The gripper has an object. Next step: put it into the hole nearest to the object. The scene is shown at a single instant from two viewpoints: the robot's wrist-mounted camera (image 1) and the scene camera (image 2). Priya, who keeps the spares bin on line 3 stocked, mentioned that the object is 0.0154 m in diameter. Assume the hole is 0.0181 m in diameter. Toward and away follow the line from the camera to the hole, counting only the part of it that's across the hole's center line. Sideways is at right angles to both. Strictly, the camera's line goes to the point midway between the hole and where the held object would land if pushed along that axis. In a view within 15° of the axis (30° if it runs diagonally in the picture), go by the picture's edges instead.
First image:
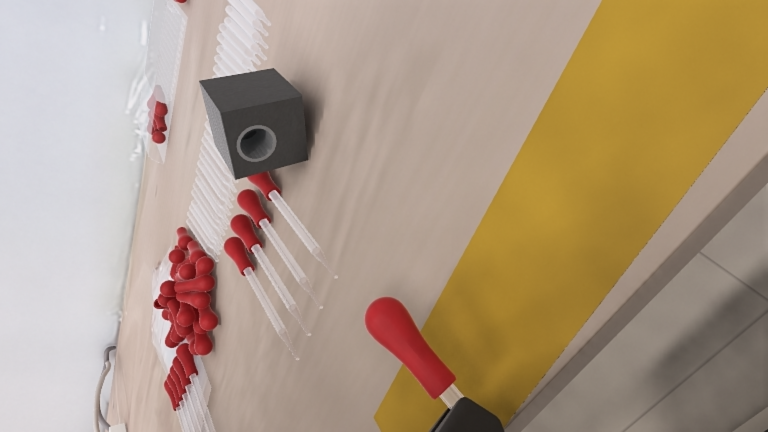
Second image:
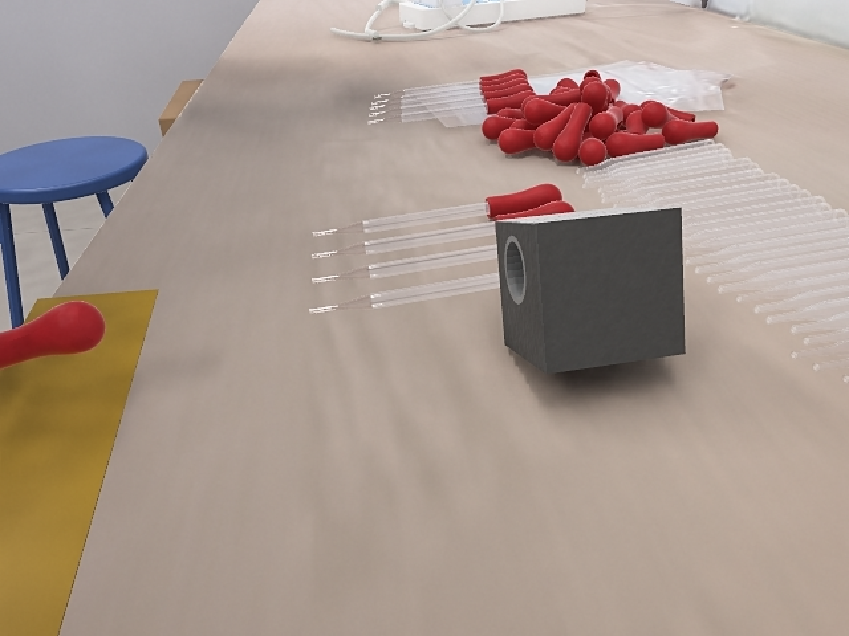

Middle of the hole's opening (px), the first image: (257, 143)
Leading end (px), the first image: (372, 302)
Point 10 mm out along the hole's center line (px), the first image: (263, 152)
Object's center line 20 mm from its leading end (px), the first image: (409, 346)
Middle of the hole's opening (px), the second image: (514, 270)
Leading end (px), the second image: (98, 320)
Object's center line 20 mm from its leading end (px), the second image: (41, 338)
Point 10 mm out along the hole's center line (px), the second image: (484, 273)
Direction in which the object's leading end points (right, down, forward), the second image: [0.94, -0.27, -0.20]
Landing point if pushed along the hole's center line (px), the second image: (514, 270)
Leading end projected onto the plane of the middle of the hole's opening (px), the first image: (257, 144)
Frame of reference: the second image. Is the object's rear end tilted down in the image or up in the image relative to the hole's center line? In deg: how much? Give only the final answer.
10 deg down
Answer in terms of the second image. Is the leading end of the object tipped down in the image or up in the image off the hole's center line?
Up
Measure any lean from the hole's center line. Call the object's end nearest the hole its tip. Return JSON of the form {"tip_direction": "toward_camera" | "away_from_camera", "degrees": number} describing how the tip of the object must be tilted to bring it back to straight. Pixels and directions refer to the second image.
{"tip_direction": "away_from_camera", "degrees": 20}
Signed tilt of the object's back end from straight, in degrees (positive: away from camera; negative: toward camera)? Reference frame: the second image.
+20°
